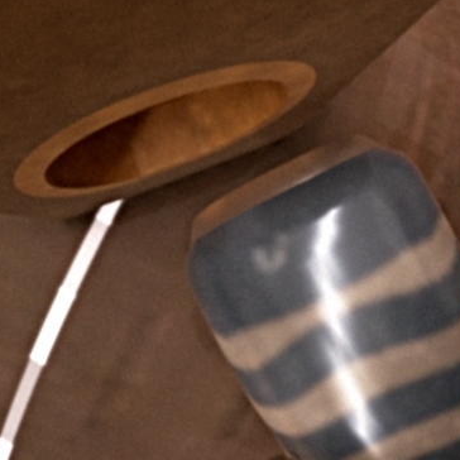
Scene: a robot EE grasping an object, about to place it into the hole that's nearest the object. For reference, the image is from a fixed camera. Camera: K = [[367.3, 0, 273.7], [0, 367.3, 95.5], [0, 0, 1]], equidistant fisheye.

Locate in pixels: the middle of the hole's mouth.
(170, 143)

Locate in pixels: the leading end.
(281, 184)

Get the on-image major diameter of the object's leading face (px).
201 px

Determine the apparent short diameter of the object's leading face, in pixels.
29 px

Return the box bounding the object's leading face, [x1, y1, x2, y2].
[188, 132, 368, 226]

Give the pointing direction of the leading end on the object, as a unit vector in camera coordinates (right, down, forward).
[-0.45, -0.82, 0.35]

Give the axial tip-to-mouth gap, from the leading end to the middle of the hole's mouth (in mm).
16.6 mm

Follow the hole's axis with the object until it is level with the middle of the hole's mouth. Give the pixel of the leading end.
(250, 115)

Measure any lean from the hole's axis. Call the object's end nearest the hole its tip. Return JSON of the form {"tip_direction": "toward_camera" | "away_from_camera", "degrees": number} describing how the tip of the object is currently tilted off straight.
{"tip_direction": "away_from_camera", "degrees": 8}

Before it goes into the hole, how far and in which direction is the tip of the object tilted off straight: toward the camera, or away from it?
8° away from the camera

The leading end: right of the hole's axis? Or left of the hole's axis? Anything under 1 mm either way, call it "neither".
right

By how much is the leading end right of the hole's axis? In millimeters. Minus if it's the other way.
18.2

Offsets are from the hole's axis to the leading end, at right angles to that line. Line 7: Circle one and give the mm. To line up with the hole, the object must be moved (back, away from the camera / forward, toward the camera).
Forward, toward the camera, 3.8 mm

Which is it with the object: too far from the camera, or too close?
Too far from the camera, 3.8 mm.
